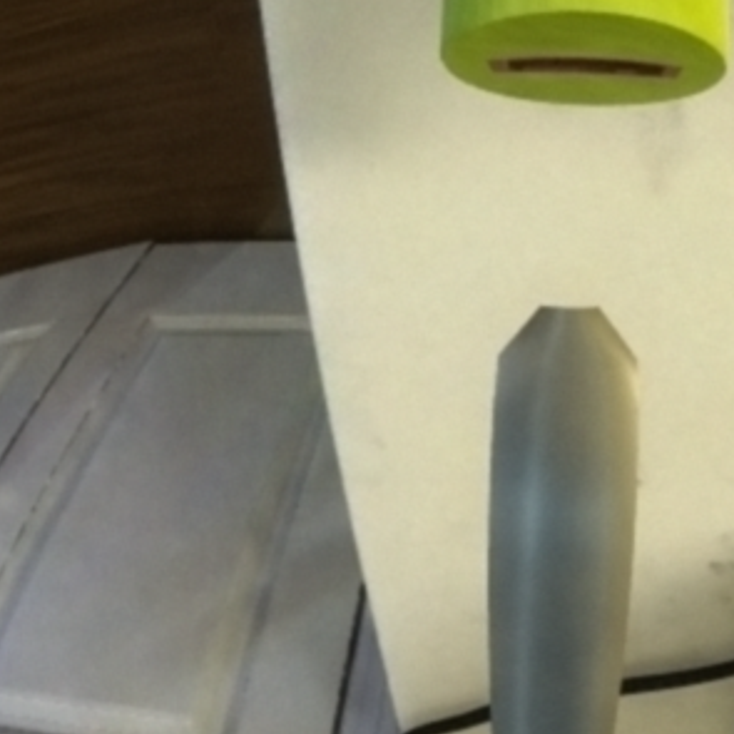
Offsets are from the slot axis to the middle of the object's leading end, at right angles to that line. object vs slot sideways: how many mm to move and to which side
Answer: 1 mm, right

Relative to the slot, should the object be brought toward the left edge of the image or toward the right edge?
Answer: It should be brought toward the right edge.

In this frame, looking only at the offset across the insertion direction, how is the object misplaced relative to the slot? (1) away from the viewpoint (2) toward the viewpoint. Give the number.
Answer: 2

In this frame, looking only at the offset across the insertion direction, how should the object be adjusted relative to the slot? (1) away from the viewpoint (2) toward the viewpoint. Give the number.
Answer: 1
